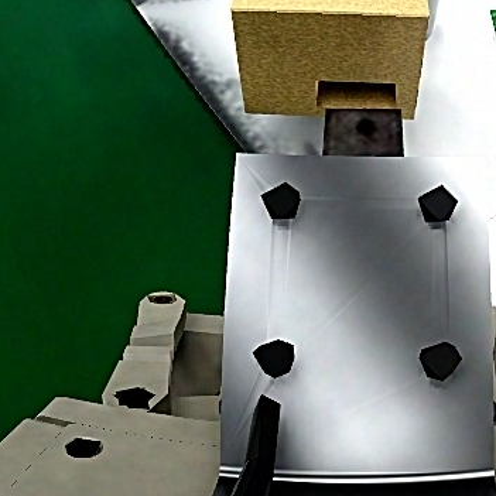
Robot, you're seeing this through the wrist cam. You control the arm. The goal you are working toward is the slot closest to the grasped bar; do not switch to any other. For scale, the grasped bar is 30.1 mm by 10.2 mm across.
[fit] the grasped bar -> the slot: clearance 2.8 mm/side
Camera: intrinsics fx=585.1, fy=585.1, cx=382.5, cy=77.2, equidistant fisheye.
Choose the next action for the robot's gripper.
Move the grasped bar 3 mm left and 8 mm away from the camera. Then push it straight in.
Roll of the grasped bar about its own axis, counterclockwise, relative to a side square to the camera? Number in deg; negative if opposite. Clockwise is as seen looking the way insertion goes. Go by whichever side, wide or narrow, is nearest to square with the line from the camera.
0
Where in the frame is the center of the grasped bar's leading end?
[363, 117]
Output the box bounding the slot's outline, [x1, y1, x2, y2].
[315, 80, 399, 109]
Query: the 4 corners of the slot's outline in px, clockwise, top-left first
[315, 80], [399, 83], [396, 109], [316, 106]
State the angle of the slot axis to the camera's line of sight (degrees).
45 degrees
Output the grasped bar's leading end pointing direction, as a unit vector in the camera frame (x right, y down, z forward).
[-0.02, -0.68, 0.73]
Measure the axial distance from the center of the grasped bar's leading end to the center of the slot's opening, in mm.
21 mm
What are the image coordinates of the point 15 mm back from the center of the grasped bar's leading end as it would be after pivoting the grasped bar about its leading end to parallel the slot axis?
[363, 146]
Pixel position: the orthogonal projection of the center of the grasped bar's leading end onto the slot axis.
[355, 130]
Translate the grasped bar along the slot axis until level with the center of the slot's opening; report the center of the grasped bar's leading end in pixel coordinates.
[364, 81]
